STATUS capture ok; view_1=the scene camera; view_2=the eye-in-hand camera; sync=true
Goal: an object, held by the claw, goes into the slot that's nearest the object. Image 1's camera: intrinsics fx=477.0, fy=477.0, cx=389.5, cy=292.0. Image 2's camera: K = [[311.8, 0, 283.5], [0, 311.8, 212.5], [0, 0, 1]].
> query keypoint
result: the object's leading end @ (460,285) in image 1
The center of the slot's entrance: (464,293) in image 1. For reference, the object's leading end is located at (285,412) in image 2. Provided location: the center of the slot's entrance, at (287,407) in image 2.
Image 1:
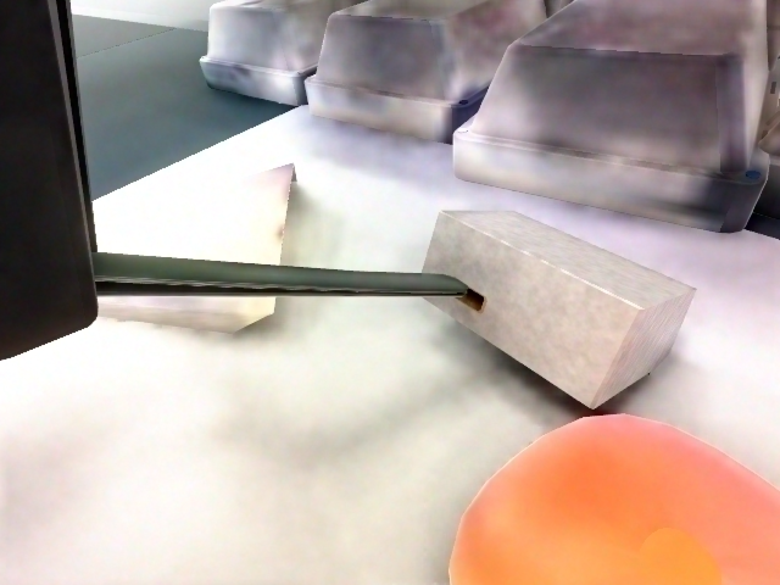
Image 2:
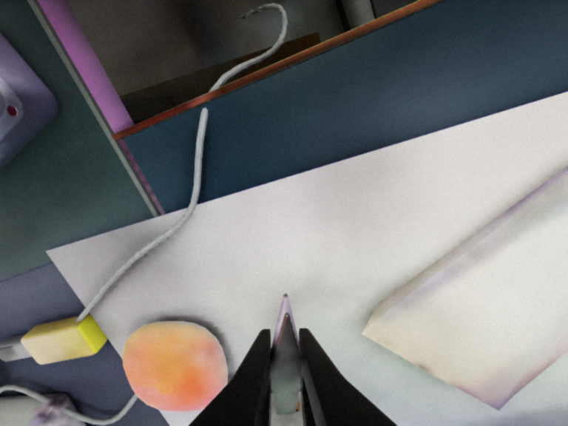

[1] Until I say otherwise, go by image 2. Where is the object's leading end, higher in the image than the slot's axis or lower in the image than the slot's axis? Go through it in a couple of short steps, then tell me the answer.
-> Leading end at (285,412), slot at (287,407)
Gap along the axis ≈ 3.0 mm
Pushed straight in, it lands at (287,413)
Its miss has a component of 6.0 px down in the image
Scale that way ≈ 2.18 px/mm
Offset = 6.0 / 2.18 = 2.8 mm
Answer: Lower

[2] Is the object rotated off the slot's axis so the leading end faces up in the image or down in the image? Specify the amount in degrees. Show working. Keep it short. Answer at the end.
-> Leading end at (285,412)
50 mm back along its center line: (285,390)
If it were straight, that would be at (254,388)
The difference has a component of 2.7 px down in the image
At about 2.75 px/mm, that's 2.7 / 2.75 = 1.0 mm
Its back end leans asin(1.0 / 50) = 1° that way, so its leading end points up in the image
Answer: Up, 1 deg

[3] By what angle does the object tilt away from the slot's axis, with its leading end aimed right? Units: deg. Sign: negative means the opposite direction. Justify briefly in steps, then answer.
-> Leading end at (285,412)
50 mm back along its center line: (285,390)
If it were straight, that would be at (254,388)
The difference has a component of 30.7 px right
At about 2.36 px/mm, that's 30.7 / 2.36 = 13.0 mm
Its back end leans asin(13.0 / 50) = 15° that way, so its leading end points left
Answer: -15

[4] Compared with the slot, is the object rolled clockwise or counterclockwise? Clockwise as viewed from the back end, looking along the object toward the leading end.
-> Counterclockwise
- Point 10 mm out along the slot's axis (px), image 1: (437,298)
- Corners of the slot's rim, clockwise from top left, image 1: (449,276), (485,297), (479,312), (444,290)
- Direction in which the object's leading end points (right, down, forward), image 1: [0.86, 0.02, 0.51]
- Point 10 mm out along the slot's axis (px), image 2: (282,403)
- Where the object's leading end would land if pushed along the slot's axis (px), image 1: (468,284)

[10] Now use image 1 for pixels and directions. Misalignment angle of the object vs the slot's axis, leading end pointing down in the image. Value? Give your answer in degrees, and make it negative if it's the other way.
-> 10

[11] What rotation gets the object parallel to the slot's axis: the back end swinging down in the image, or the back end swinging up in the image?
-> Down
